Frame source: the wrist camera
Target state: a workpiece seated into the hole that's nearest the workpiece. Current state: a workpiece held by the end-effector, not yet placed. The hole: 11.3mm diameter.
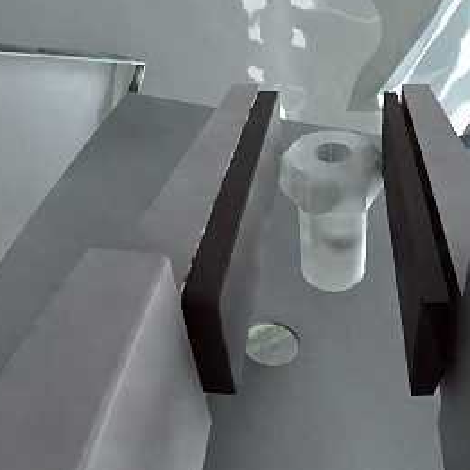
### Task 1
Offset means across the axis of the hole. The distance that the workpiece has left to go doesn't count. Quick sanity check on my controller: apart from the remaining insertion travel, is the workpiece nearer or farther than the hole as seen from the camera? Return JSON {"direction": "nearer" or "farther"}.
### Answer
{"direction": "farther"}
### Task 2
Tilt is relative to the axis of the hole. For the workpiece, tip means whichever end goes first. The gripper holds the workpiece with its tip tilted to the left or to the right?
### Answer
The tip is tilted to the right.
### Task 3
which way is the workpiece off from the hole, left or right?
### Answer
right
